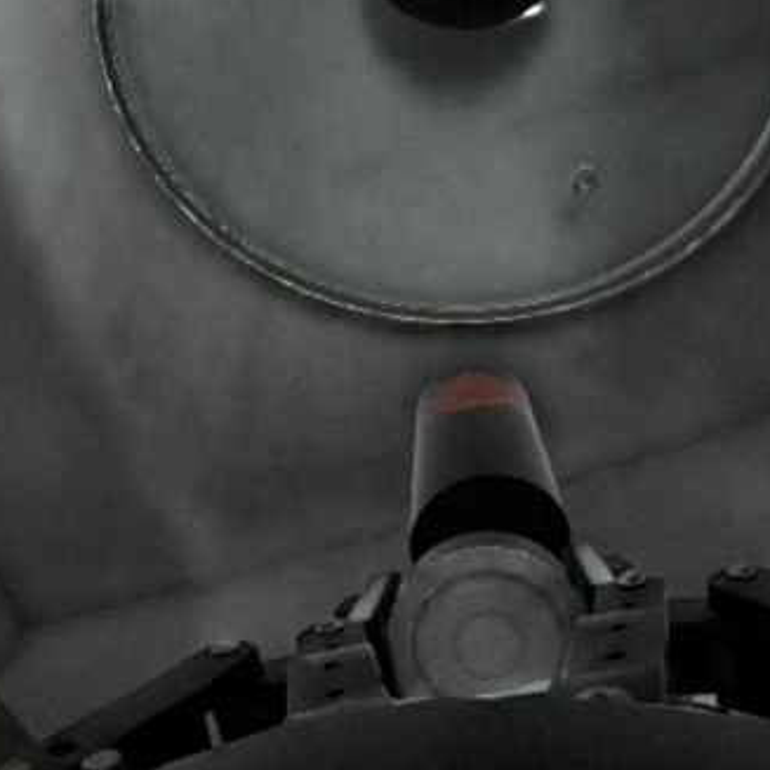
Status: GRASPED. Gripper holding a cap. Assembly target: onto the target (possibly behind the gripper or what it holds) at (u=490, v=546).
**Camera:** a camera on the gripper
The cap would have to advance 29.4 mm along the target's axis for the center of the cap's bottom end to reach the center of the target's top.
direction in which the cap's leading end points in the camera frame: [-0.02, -0.07, 1.00]
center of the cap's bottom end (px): x=488, y=623
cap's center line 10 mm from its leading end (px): x=488, y=640

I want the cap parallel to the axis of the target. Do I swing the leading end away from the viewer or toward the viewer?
toward

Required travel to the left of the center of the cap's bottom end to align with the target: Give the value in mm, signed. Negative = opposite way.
-2.7
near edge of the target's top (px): x=482, y=474
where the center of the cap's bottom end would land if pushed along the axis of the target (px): x=479, y=548
